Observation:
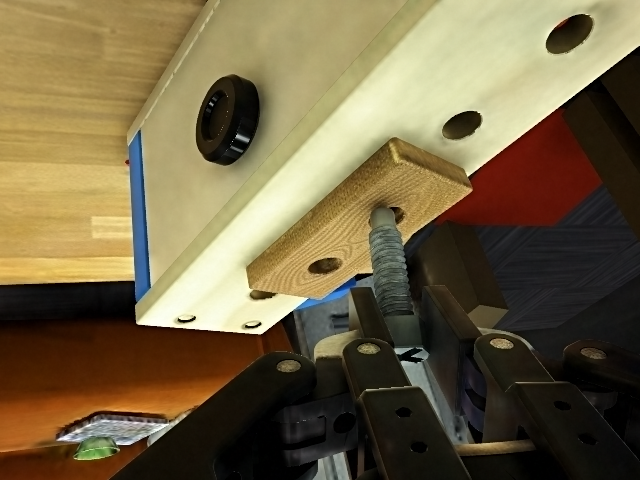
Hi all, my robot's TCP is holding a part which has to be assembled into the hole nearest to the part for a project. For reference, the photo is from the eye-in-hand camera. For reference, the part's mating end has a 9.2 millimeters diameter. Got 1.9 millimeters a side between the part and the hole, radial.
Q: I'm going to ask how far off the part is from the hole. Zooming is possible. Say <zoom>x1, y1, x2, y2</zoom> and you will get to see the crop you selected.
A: <zoom>320, 190, 460, 330</zoom>
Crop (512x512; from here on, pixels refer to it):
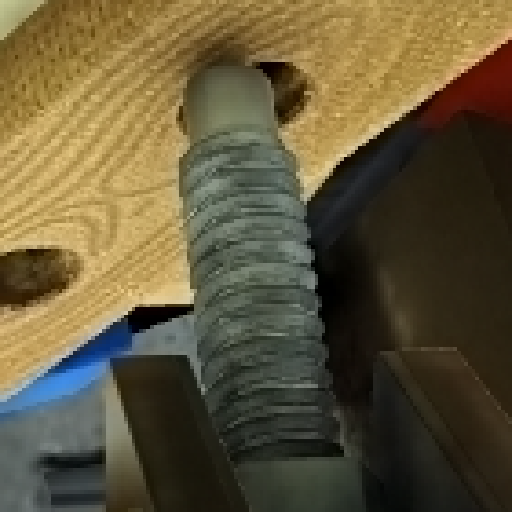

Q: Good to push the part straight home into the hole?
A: Not yet. Tilt the part's tail end 9° right and 4° away from the camera, pivoting on its leading end. Move the part 9.3 mm away from the camera. Then guide it straight in.
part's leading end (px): (226, 85)
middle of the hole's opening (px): (245, 103)
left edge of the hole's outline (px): (182, 124)
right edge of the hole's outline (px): (309, 82)
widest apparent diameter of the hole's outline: 132 px
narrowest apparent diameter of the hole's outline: 66 px
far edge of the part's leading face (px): (233, 109)
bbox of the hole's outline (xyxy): [181, 64, 309, 140]
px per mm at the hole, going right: 10.1
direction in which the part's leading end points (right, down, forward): [-0.05, -0.85, 0.53]
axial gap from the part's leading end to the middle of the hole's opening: 2.9 mm
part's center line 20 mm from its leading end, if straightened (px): (286, 266)
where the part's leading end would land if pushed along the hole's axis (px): (217, 61)
